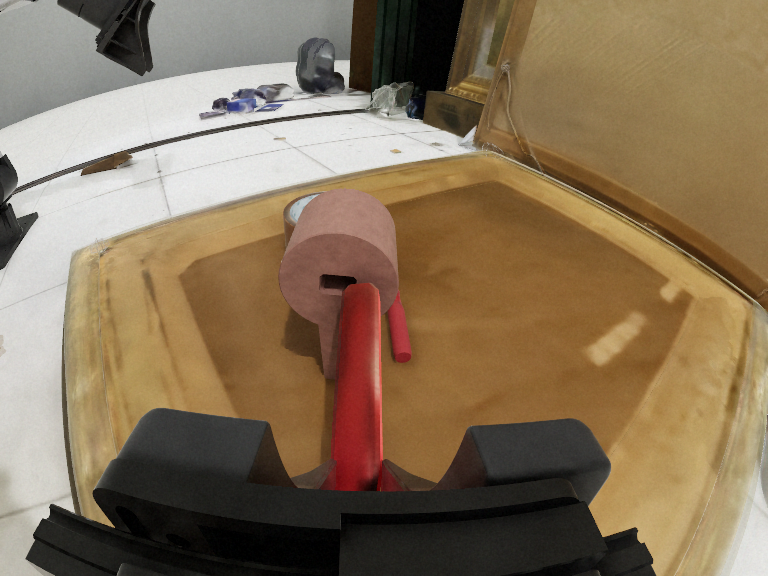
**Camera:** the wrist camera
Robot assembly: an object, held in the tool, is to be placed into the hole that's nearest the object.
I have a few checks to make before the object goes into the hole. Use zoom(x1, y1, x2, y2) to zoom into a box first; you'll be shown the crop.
zoom(260, 200, 440, 380)
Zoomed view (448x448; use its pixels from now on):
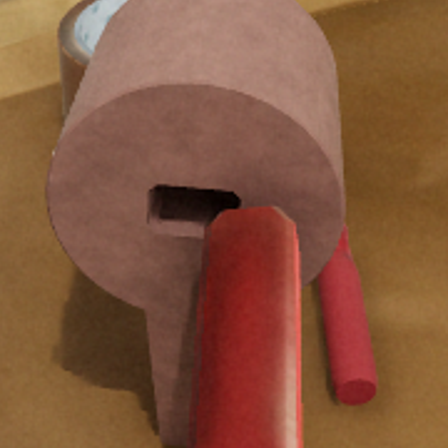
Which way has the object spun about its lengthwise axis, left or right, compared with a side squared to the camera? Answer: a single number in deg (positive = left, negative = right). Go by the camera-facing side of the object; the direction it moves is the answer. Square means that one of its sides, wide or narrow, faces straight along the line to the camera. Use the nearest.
10
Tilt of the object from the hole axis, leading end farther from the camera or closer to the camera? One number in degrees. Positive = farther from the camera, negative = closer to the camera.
-7
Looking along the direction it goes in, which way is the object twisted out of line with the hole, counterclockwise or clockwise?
It's twisted 12° counterclockwise out of line.
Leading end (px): x=253, y=223
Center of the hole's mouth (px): x=193, y=212
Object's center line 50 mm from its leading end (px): x=245, y=401
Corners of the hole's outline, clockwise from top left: x=148, y=183, x=241, y=191, x=237, y=241, x=147, y=232
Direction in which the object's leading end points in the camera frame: [-0.01, -0.70, 0.71]
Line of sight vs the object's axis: 45 deg
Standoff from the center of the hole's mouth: 0.002 m
